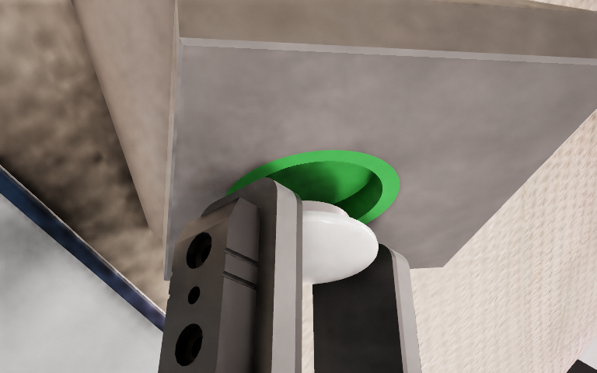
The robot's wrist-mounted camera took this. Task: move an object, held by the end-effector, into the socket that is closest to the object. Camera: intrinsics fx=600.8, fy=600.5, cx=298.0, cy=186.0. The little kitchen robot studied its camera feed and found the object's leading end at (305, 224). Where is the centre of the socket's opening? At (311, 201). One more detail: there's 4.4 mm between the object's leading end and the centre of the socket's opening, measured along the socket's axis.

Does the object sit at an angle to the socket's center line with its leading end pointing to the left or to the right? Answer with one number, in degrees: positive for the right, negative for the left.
+7
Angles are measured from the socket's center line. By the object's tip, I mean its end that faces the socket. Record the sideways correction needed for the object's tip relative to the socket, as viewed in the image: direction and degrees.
Left, 7°
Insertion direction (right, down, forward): [-0.14, -0.85, 0.51]
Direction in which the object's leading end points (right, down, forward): [-0.01, -0.84, 0.55]
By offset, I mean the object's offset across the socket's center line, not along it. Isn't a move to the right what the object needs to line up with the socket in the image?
Yes
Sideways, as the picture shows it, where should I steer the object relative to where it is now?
Further right
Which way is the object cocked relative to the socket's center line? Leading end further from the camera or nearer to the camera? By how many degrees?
Further, 3°
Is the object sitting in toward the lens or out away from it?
out
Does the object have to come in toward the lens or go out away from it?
in
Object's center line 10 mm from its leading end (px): (306, 267)
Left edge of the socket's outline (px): (240, 214)
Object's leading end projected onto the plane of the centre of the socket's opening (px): (302, 206)
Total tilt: 8°
